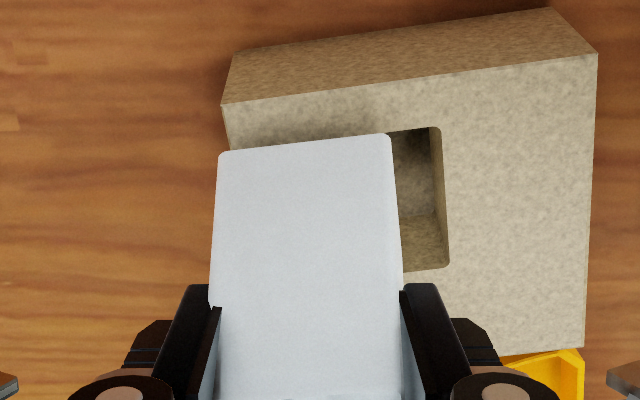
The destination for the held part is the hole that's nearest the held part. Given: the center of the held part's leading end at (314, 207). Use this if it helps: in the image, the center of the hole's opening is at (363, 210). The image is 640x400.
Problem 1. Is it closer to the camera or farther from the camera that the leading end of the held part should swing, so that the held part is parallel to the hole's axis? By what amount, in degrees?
farther, 8 deg
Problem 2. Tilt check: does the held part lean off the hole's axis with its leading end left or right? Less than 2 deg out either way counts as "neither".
neither
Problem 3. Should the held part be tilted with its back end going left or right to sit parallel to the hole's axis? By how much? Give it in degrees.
right, 1 deg
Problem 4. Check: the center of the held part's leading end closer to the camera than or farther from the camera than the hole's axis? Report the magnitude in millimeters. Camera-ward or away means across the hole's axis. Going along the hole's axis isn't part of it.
closer, 5.7 mm
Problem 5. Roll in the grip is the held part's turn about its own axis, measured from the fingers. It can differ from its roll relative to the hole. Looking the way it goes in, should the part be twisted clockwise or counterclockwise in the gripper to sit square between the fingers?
It should be twisted clockwise in the gripper.
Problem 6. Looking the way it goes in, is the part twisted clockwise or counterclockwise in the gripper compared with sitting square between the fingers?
It's twisted counterclockwise in the gripper.
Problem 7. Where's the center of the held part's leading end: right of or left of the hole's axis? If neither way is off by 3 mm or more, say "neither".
left
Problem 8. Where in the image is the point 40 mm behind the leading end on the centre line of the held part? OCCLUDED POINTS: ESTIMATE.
(313, 350)
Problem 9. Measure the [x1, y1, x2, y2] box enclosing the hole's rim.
[268, 125, 450, 286]
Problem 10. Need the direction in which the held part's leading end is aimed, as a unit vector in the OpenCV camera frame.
[0.00, -0.62, 0.79]
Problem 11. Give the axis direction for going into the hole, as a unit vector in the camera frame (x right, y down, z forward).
[-0.01, -0.50, 0.86]
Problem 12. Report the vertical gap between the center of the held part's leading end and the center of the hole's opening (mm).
6.7 mm
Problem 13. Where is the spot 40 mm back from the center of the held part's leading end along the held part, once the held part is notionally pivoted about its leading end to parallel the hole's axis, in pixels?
(316, 327)
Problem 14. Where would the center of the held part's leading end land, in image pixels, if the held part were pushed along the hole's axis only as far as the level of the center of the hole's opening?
(314, 191)
